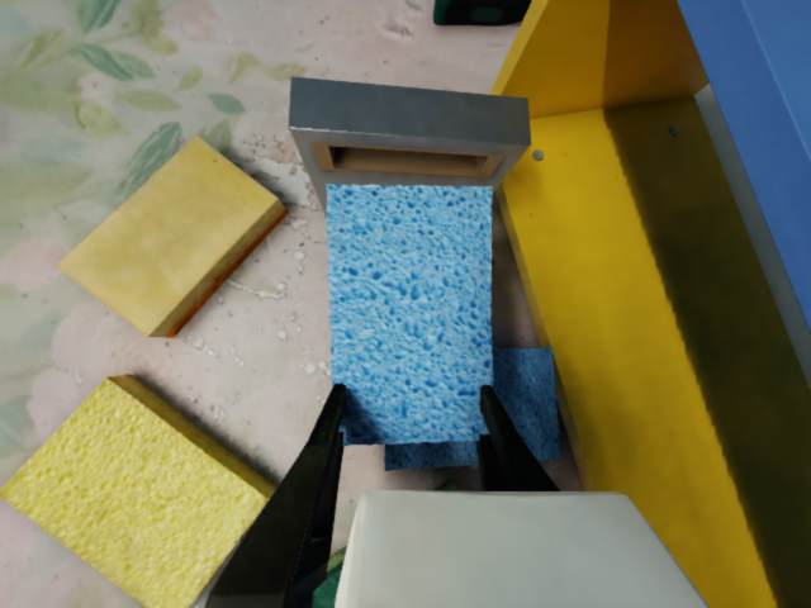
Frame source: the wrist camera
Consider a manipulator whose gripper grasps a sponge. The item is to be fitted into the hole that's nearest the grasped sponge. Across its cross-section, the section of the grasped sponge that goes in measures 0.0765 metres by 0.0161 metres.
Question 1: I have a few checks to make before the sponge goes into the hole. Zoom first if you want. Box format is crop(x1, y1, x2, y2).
crop(160, 10, 660, 510)
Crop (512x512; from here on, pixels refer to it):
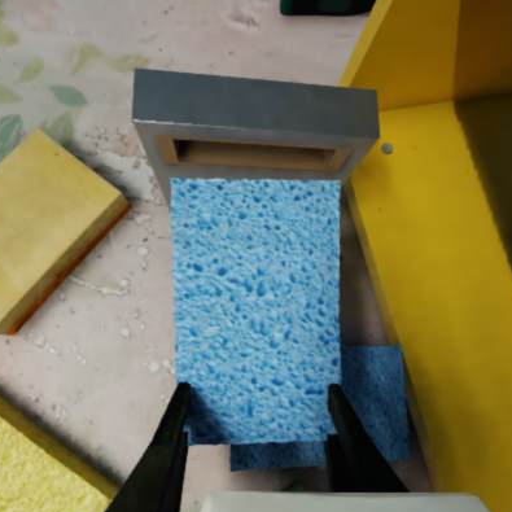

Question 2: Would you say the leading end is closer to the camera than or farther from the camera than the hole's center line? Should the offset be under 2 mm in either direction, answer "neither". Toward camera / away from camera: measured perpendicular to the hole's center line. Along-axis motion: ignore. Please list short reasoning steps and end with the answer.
Leading end at x=255, y=184, hole at x=255, y=156
Gap along the axis ≈ 17.5 mm
Pushed straight in, it lands at x=254, y=150
Its miss has a component of 5.3 px closer to the camera
Scale that way ≈ 1.34 px/mm
Offset = 5.3 / 1.34 = 4.0 mm
Final answer: Closer

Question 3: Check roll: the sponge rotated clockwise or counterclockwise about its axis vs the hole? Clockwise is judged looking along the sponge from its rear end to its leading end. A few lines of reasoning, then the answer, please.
Across its leading end, its midline runs from x=173, y=184 to x=334, y=184
Matched to the hole, that would run from x=172, y=182 to x=332, y=186
So it's rolled about 4° counterclockwise
Final answer: Counterclockwise

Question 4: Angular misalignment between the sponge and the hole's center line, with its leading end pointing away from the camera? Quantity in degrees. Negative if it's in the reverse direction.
-9

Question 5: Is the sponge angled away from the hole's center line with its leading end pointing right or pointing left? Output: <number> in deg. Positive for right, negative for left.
0
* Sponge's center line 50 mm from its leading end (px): x=256, y=290
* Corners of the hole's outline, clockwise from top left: x=172, y=138, x=337, y=149, x=324, y=170, x=178, y=161
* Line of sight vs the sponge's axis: 69°
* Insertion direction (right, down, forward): [-0.01, -0.99, 0.13]
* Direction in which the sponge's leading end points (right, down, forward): [-0.02, -1.00, -0.02]
